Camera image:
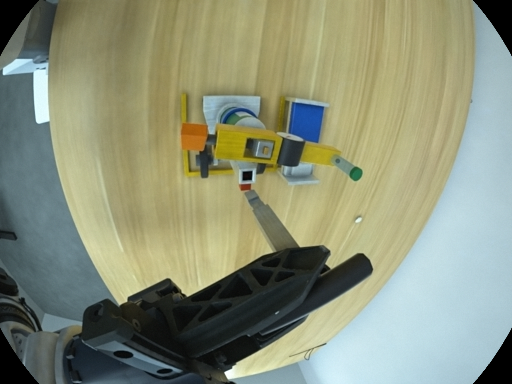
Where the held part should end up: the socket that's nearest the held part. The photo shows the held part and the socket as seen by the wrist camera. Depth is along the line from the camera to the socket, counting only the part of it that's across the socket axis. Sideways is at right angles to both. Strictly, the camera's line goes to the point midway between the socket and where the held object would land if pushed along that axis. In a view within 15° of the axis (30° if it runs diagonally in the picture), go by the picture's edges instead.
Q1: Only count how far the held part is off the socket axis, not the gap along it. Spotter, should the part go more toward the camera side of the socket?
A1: Yes
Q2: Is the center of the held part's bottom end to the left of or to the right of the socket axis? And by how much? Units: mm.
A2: 6.1 mm left
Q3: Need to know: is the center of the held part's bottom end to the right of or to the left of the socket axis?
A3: Left
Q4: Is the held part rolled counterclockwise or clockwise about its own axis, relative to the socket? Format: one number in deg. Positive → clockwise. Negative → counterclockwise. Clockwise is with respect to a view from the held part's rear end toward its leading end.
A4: -17
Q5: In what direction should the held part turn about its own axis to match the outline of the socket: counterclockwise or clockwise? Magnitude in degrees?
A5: 17° clockwise
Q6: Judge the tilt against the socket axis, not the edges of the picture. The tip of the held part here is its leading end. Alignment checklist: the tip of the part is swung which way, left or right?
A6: left
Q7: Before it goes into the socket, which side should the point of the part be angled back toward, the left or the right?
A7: It should be angled back toward the right.
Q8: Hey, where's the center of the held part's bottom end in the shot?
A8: [249, 193]
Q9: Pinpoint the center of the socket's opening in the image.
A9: [247, 176]
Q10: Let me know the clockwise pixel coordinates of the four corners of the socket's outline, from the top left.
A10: [242, 171], [253, 170], [253, 181], [242, 181]
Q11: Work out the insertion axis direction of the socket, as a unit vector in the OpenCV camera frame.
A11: [-0.27, -0.49, 0.83]
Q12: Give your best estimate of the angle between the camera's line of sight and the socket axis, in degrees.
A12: 29
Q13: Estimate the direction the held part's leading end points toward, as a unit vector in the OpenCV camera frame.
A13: [-0.32, -0.45, 0.83]
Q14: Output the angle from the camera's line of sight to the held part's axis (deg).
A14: 33
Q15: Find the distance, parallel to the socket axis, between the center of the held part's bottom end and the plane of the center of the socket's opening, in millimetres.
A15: 18.0 mm
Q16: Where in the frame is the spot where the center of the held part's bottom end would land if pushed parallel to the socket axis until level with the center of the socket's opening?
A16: [244, 183]
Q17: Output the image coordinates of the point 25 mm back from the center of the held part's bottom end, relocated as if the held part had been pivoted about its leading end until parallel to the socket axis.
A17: [257, 210]
